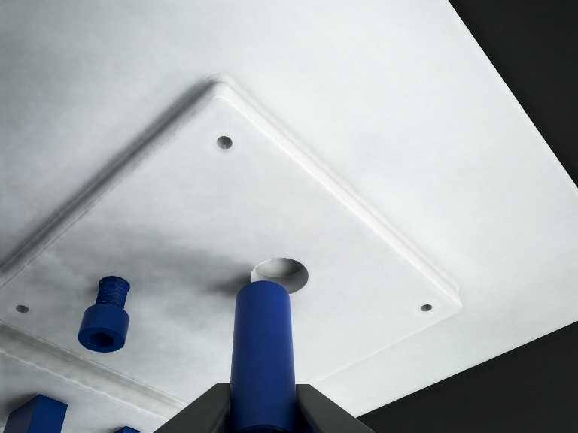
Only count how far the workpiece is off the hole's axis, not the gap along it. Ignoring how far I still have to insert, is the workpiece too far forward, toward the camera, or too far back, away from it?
It's too far back.
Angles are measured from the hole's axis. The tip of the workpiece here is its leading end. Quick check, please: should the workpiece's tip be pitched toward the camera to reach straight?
Yes
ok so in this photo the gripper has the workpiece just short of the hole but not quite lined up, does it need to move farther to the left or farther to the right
farther to the right
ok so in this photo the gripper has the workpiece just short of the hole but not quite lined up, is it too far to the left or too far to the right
too far to the left
